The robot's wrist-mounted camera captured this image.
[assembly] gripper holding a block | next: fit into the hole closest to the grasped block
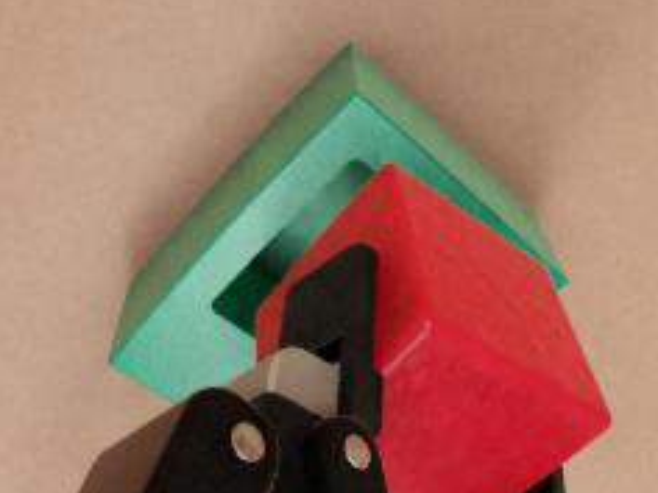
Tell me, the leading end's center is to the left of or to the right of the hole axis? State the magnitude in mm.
10.0 mm right

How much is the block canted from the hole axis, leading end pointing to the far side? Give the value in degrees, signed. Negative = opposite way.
-3.8

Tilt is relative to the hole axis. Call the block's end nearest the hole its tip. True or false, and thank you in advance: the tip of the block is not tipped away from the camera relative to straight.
True

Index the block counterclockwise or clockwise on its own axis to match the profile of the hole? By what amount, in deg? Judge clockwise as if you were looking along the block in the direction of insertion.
5.7 degrees clockwise

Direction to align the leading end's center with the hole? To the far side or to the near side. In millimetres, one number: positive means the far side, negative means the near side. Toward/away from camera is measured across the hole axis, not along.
9.2

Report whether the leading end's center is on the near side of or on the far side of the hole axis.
Near side
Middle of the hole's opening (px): (360, 296)
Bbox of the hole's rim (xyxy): [206, 155, 511, 407]
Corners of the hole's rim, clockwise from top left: (355, 155), (511, 287), (365, 407), (206, 307)
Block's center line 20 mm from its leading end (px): (414, 347)
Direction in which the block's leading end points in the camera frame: [-0.21, -0.68, 0.70]
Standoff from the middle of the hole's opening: 11.4 mm
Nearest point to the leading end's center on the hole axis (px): (363, 325)
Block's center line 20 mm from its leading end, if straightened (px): (412, 342)
